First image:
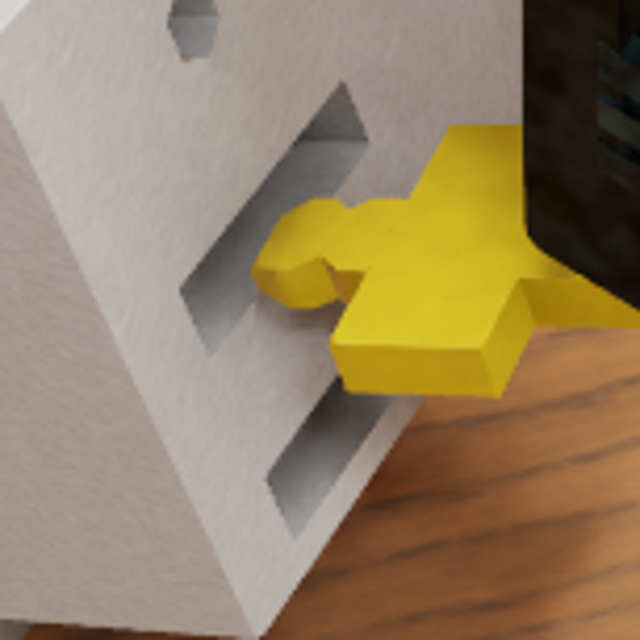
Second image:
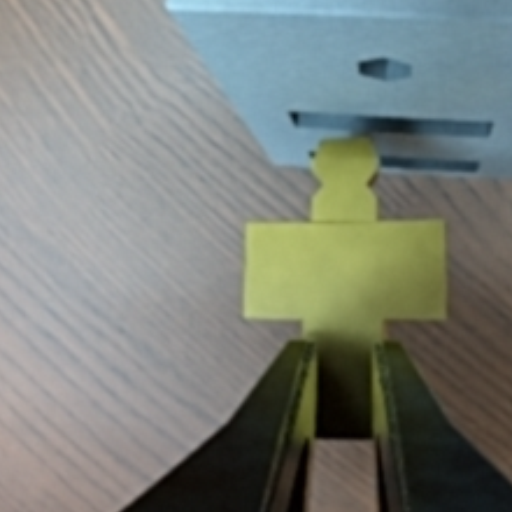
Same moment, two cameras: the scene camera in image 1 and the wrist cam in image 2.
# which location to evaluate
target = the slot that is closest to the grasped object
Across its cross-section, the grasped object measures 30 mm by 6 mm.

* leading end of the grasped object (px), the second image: [346, 139]
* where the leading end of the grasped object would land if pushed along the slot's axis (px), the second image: [348, 120]
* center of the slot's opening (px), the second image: [390, 125]
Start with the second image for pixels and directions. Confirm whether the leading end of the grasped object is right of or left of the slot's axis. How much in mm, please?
6.7 mm left
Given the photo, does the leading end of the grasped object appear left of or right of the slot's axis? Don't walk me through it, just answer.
left
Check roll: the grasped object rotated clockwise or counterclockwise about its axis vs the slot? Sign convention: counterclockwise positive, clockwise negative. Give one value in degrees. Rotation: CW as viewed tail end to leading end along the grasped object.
2
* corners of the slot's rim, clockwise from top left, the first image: [343, 78], [371, 145], [209, 359], [177, 289]
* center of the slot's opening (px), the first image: [278, 214]
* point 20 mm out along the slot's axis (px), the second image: [380, 250]
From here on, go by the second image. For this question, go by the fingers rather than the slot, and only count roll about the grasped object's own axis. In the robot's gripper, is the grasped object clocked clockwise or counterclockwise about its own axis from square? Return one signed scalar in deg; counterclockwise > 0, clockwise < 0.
7
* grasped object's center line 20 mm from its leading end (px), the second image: [346, 267]
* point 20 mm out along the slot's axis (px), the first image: [461, 216]
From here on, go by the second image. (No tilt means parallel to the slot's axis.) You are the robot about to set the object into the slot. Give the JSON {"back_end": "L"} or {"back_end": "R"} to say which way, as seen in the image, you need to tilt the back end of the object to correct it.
{"back_end": "L"}
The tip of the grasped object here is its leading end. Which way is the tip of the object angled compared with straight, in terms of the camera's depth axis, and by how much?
Toward the camera, 3°
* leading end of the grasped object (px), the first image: [268, 252]
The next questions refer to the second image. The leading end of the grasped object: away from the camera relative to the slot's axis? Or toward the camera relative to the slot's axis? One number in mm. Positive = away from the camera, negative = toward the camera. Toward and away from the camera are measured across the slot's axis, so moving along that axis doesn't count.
-0.2
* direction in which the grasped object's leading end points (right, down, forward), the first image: [-0.92, 0.02, 0.40]
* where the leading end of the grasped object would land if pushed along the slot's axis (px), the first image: [241, 251]
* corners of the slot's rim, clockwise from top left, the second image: [286, 110], [494, 121], [489, 138], [295, 127]
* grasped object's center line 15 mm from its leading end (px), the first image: [417, 254]
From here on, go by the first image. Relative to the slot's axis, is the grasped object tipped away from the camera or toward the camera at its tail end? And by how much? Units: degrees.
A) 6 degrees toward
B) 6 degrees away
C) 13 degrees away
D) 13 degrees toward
B
